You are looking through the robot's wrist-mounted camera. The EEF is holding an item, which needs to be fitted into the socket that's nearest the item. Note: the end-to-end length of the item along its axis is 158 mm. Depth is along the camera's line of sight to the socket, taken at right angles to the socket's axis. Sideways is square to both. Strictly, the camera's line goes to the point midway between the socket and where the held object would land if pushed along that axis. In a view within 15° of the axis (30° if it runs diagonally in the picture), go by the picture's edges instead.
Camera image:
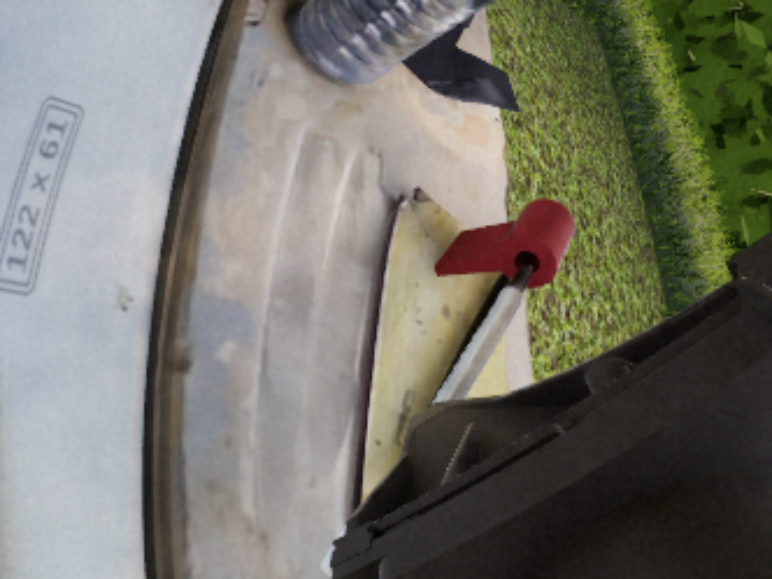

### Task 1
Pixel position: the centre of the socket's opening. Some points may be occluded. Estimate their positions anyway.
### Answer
(526, 262)
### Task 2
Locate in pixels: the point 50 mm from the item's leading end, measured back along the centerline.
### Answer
(486, 336)
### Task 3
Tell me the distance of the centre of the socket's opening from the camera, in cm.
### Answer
24.9 cm
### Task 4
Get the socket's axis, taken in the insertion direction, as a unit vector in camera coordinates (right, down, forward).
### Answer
[0.34, -0.59, 0.73]
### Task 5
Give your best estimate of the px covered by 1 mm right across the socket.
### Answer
2.2
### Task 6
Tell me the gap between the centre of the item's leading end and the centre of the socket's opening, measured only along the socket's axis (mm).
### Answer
2.0 mm
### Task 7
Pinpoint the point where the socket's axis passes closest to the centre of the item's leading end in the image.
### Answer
(525, 264)
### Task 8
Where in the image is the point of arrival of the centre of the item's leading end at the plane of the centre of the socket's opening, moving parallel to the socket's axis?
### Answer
(529, 264)
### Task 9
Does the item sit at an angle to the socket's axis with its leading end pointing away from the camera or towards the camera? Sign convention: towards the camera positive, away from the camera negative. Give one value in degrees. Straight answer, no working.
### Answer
2
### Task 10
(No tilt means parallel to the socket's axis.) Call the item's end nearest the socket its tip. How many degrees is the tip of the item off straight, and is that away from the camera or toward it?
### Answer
2°, toward the camera
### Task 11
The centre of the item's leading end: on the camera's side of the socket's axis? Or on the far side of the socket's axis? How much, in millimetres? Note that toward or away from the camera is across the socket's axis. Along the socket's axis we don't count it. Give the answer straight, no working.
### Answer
Far side, 0.3 mm
